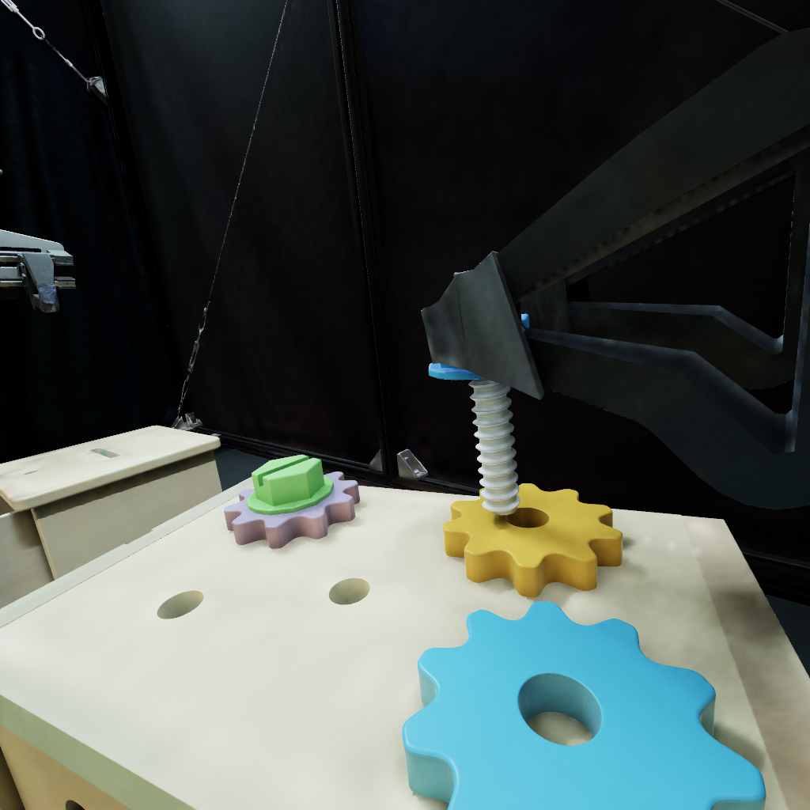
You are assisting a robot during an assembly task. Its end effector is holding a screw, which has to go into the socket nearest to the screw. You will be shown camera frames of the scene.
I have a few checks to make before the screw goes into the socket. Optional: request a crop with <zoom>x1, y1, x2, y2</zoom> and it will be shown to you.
<zoom>410, 370, 620, 580</zoom>
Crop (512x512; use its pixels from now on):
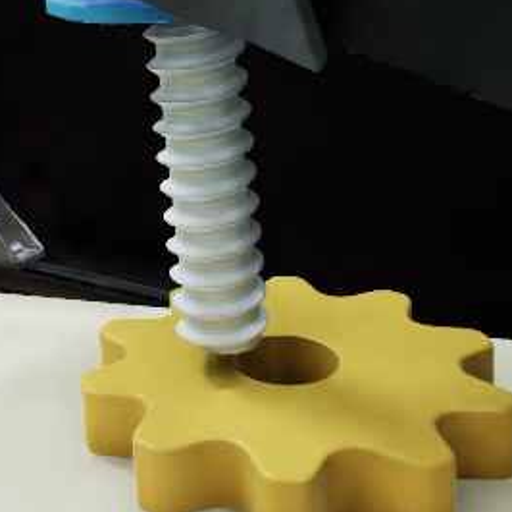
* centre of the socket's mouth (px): [284, 358]
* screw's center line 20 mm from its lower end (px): [204, 195]
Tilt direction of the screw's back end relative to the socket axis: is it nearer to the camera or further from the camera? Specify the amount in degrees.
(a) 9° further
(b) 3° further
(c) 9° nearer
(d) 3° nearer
d
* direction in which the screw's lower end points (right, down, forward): [0.15, 0.96, 0.25]
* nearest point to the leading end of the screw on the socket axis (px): [283, 332]
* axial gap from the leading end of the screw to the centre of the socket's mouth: 3.7 mm
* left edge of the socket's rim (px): [231, 358]
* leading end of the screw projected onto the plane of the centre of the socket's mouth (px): [219, 363]
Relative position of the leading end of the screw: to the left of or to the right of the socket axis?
left
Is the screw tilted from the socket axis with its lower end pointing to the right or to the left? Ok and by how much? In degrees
2° right
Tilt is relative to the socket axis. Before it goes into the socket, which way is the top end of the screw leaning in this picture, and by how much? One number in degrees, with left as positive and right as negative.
2°
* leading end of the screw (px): [218, 337]
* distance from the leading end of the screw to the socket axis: 8.4 mm
